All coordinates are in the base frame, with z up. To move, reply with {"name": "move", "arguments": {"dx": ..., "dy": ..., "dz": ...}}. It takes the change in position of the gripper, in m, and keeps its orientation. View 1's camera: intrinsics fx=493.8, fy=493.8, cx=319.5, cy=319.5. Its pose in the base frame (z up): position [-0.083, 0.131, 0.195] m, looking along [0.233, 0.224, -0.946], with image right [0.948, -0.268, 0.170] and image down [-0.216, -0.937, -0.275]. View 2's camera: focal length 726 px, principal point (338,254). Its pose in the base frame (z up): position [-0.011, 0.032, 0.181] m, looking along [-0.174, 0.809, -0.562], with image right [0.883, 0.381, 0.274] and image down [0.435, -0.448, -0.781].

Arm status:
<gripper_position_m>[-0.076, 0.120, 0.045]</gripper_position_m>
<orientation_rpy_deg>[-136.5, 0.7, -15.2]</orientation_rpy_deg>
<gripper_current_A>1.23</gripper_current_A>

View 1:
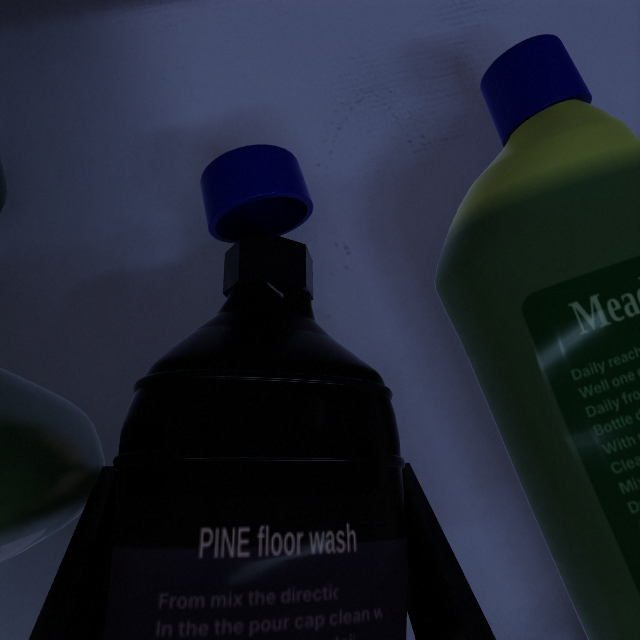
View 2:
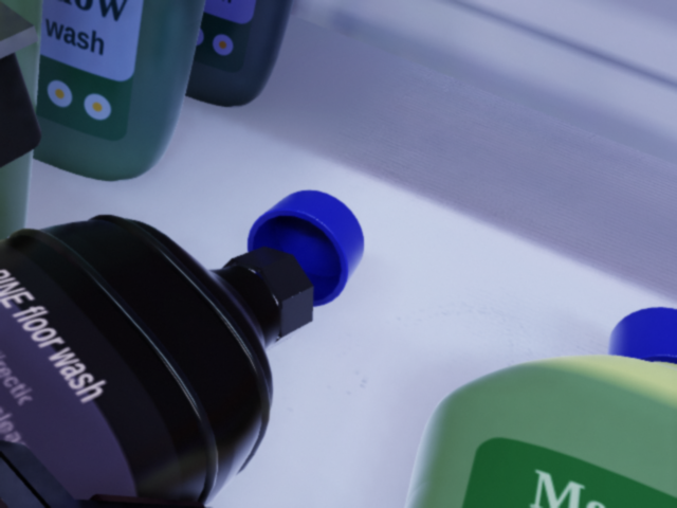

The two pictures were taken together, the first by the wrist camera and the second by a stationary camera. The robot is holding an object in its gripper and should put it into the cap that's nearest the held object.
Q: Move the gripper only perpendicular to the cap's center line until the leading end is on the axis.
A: {"name": "move", "arguments": {"dx": 0.000, "dy": 0.000, "dz": 0.006}}
